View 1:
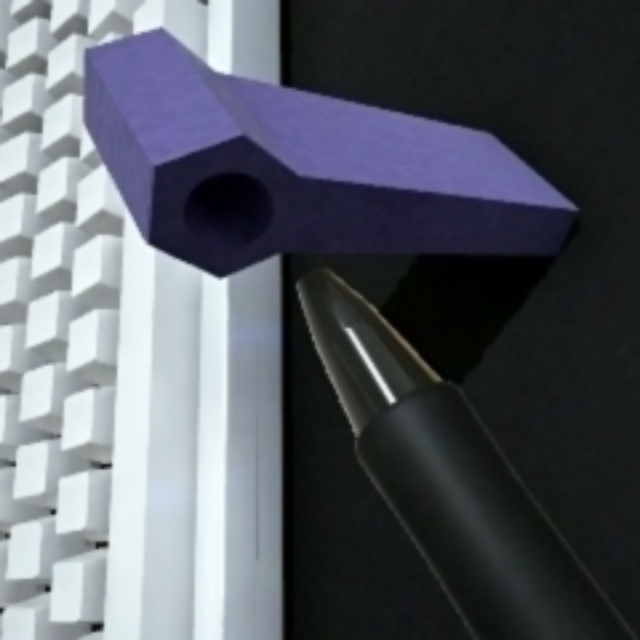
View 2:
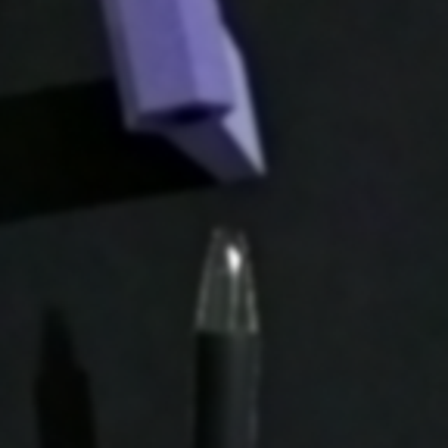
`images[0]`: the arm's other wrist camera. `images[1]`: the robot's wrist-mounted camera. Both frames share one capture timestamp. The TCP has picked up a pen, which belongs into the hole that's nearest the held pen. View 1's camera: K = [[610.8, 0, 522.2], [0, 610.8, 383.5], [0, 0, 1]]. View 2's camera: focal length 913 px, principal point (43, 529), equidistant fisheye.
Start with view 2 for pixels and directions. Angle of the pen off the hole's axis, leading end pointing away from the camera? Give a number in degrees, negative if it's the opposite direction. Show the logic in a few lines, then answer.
If it were straight, the pen would be seen about 81° from end-on
It's seen about 92° from end-on
Its rear end leans 92 - 81 = 11° farther from the camera, so its leading end points closer to the camera
Answer: -11

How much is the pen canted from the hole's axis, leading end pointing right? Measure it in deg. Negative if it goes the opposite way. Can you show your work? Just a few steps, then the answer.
Leading end at (228, 227)
30 mm back along its center line: (224, 403)
If it were straight, that would be at (256, 406)
The difference has a component of 31.2 px left
At about 5.89 px/mm, that's 31.2 / 5.89 = 5.3 mm
Its rear end leans asin(5.3 / 30) = 10° that way, so its leading end points right
Answer: 10

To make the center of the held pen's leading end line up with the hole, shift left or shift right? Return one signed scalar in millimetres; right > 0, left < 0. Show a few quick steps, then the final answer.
Leading end at (228, 227), hole at (182, 117)
Gap along the axis ≈ 19.9 mm
Pushed straight in, it lands at (207, 113)
Its miss has a component of 26.0 px right
Scale that way ≈ 5.93 px/mm
Offset = 26.0 / 5.93 = 4.4 mm
Answer: -4.4
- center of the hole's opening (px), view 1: (230, 212)
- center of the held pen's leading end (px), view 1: (313, 280)
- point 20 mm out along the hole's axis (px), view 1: (300, 316)
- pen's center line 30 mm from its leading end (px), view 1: (486, 530)
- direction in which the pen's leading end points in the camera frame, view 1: [-0.59, -0.78, 0.23]
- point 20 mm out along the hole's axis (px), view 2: (202, 231)
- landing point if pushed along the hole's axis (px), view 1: (240, 178)

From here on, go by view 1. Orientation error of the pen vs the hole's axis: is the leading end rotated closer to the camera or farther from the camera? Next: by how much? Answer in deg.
closer, 15°

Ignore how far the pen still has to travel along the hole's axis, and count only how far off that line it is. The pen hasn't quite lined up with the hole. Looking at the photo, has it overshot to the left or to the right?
It has overshot to the right.

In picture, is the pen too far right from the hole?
Yes
